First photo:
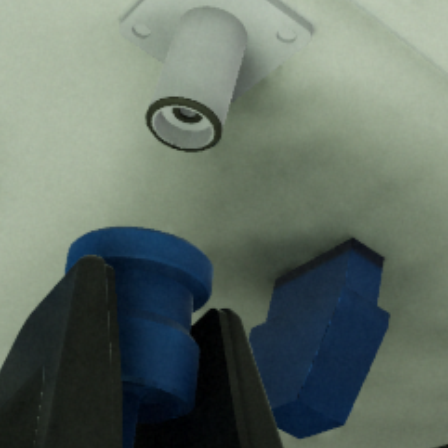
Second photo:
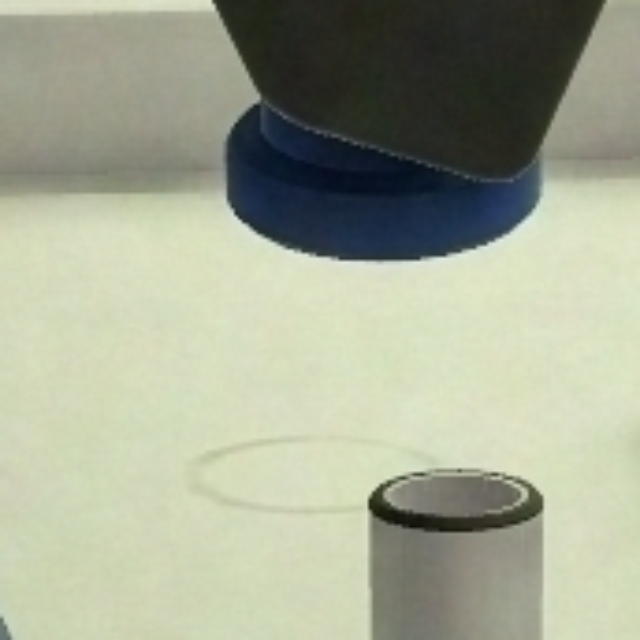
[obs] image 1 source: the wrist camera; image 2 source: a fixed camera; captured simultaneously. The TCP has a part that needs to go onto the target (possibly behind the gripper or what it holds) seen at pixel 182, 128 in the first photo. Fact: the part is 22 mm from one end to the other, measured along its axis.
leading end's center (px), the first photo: (141, 259)
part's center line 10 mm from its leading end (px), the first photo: (127, 351)
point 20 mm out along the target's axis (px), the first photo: (133, 284)
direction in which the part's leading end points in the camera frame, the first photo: [0.13, -0.83, 0.55]
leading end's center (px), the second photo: (384, 200)
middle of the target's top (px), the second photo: (456, 493)
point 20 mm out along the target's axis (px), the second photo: (454, 82)
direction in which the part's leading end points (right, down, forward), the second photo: [0.00, 0.90, 0.44]
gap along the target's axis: 14.8 mm
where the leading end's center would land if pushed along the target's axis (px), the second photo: (386, 505)
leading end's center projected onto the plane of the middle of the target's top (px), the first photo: (176, 148)
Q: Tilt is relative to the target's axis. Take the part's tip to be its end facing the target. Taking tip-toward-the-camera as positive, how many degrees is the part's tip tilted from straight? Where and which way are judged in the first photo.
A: 5 degrees
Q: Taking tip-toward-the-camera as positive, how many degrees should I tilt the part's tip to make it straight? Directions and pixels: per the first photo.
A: -5 degrees
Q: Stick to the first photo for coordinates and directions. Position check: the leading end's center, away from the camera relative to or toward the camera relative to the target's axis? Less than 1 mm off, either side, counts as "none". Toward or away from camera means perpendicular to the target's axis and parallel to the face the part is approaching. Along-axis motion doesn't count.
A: away
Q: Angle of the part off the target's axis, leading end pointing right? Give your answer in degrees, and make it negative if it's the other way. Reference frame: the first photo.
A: -9
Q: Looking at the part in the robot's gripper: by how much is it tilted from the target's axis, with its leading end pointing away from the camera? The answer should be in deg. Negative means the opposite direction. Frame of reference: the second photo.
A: 10
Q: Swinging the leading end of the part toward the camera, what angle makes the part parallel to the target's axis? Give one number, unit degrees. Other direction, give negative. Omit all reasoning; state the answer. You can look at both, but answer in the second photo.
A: 10
